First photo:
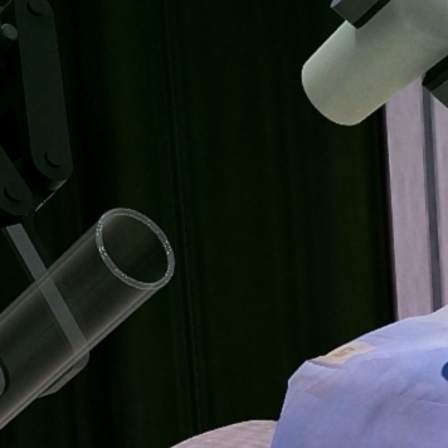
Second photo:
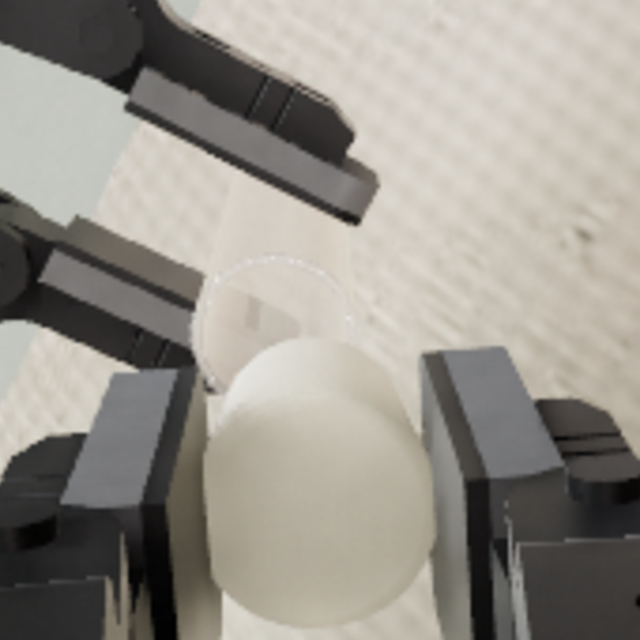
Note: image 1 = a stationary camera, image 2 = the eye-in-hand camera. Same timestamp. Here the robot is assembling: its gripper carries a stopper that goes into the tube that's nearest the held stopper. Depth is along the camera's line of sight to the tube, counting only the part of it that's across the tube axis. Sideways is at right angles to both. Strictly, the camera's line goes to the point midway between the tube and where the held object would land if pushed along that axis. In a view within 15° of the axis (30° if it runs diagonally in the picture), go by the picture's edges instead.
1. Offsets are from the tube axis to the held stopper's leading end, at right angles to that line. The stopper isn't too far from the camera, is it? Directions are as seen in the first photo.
Yes, it is.
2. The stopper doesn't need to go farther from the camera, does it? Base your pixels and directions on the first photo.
No, it doesn't.
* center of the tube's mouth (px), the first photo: [136, 247]
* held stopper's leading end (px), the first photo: [331, 93]
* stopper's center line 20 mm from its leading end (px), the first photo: [394, 37]
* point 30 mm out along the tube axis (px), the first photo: [215, 174]
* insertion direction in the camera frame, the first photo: [-0.55, 0.49, 0.67]
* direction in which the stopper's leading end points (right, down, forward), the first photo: [-0.57, 0.50, 0.66]
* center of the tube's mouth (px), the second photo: [275, 336]
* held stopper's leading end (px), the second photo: [313, 421]
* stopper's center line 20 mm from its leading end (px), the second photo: [315, 480]
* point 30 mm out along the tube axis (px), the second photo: [269, 397]
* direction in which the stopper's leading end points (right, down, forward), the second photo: [-0.12, -0.21, 0.97]
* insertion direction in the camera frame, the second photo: [-0.11, -0.23, 0.97]
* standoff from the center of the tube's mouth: 61.2 mm
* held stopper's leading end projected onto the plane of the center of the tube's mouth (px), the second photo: [314, 289]
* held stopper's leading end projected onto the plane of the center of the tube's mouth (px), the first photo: [163, 247]
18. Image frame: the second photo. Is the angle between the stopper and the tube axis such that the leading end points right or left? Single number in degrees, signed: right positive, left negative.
-0.7
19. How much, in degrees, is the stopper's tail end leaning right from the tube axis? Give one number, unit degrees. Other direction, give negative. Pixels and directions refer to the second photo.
+0.7
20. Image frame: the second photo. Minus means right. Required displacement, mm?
4.9 mm
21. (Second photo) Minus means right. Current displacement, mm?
-4.9 mm
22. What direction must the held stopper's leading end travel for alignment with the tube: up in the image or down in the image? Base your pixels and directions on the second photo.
down
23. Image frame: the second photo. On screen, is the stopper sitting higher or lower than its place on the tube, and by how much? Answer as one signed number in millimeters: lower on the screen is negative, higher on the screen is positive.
+5.7 mm
